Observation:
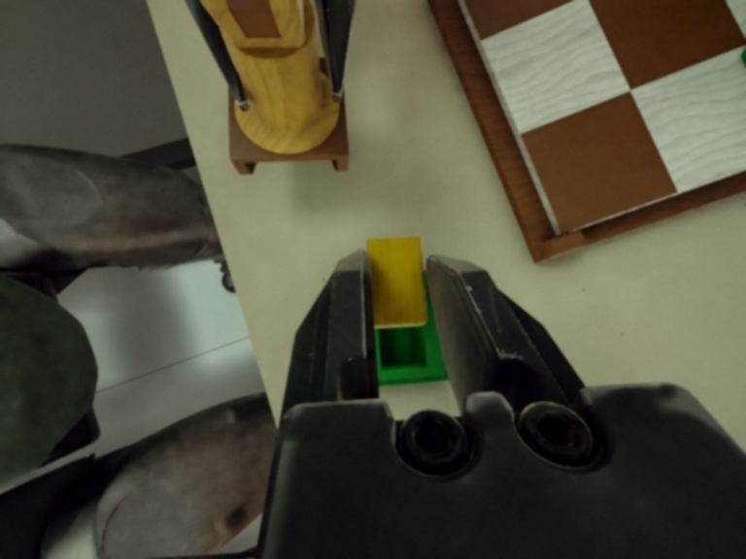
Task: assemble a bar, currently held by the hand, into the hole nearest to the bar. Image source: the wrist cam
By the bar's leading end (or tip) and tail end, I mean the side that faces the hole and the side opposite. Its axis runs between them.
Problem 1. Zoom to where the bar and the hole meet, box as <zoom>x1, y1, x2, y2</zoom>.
<zoom>240, 150, 510, 420</zoom>
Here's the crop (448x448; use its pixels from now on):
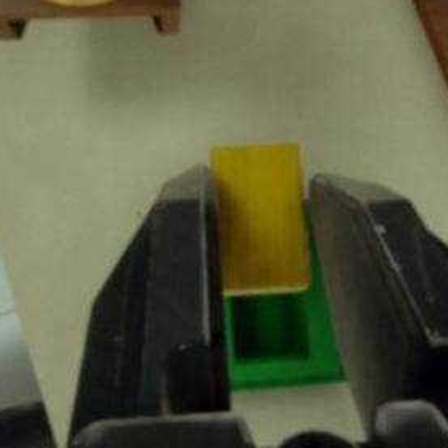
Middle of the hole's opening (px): [267, 300]
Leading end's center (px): [256, 227]
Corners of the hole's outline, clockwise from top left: [224, 243], [300, 238], [311, 359], [233, 366]
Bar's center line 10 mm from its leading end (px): [259, 218]
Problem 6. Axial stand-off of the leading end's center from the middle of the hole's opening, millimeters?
Hard to tell from nearly end-on: about 14 to 29 mm. A look from the side would help.
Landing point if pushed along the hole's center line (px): [243, 239]
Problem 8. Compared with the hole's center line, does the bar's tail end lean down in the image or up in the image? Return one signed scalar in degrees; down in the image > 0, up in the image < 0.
-1
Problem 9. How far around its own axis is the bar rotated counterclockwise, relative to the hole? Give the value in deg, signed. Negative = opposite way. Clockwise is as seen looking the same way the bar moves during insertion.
-1
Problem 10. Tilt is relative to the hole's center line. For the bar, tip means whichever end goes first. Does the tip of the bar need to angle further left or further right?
Further left
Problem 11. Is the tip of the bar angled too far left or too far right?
Too far right
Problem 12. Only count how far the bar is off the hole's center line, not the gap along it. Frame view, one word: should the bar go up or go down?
down
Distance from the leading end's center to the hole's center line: 15.1 mm
